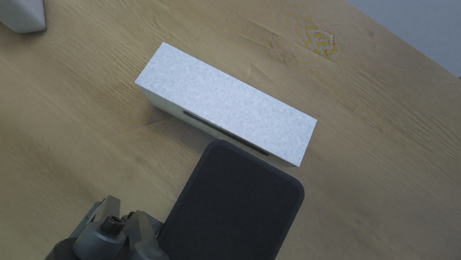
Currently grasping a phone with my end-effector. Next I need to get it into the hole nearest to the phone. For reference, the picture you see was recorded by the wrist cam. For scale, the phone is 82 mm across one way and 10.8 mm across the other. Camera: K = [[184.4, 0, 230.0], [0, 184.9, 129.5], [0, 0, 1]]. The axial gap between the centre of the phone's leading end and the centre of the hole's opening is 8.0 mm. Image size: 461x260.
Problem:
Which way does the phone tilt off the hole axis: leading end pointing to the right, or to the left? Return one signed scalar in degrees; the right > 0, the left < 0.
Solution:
2
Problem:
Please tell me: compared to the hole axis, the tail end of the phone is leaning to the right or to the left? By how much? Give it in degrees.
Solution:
Left, 2°
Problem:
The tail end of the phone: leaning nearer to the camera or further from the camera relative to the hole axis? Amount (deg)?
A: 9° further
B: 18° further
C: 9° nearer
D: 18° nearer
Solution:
A
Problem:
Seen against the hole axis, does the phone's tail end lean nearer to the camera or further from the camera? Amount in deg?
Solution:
Further, 9°
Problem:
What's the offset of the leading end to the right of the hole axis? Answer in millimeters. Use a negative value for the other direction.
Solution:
34.0
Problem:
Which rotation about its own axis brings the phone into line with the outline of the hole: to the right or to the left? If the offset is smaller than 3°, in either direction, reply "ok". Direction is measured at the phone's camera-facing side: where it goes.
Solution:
Right
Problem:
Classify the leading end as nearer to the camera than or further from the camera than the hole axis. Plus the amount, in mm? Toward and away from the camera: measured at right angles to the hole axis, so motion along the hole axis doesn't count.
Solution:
Unclear from this view: probably between 14.0 mm nearer and 1.0 mm further. A closer look or another angle would help.
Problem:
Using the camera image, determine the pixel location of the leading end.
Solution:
(260, 159)
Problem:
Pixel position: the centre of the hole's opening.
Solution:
(225, 133)
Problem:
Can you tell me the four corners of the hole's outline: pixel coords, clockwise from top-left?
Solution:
(181, 108), (271, 155), (267, 156), (183, 113)
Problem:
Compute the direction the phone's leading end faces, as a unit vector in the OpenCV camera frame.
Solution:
[0.48, -0.87, 0.09]
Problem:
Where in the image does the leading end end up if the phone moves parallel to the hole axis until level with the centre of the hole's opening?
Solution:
(264, 150)
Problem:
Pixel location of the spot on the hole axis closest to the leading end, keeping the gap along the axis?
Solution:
(221, 141)
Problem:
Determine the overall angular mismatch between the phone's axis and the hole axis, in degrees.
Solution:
9°
